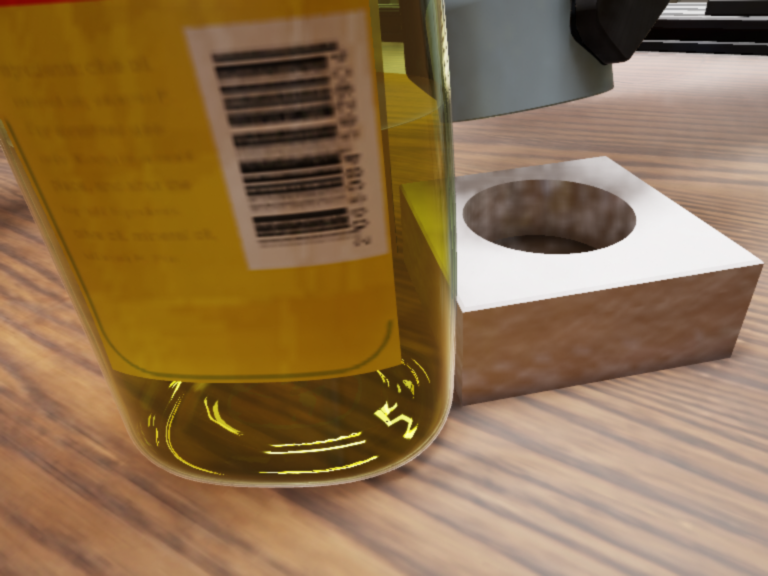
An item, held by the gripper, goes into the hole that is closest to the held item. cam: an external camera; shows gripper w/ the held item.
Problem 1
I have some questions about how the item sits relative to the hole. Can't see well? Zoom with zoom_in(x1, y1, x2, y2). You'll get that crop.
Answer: zoom_in(290, 0, 650, 360)
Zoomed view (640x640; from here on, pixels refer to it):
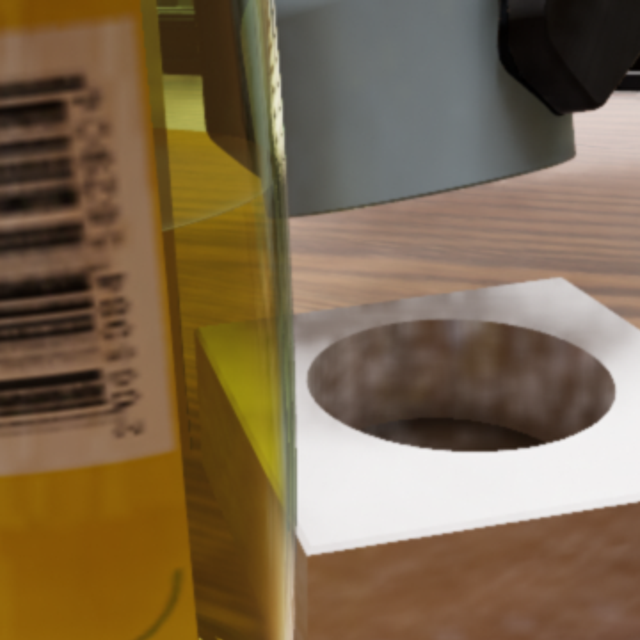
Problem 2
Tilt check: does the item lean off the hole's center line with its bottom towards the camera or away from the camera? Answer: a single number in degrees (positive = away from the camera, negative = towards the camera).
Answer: -12
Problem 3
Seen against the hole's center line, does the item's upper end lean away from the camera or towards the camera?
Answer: away
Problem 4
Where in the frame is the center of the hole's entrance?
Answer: x=455, y=377
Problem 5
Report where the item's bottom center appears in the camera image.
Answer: x=414, y=187
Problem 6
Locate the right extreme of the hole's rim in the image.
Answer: x=615, y=384
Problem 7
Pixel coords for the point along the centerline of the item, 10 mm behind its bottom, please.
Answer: x=403, y=94
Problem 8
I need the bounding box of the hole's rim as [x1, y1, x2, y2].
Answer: [306, 319, 615, 452]
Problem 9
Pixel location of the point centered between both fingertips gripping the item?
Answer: x=385, y=115
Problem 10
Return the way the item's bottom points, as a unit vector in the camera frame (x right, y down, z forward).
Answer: [0.20, 0.92, 0.32]
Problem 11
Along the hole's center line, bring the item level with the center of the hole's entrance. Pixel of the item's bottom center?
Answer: x=402, y=375
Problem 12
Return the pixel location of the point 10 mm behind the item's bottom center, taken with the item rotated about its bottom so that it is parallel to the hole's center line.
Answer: x=420, y=93
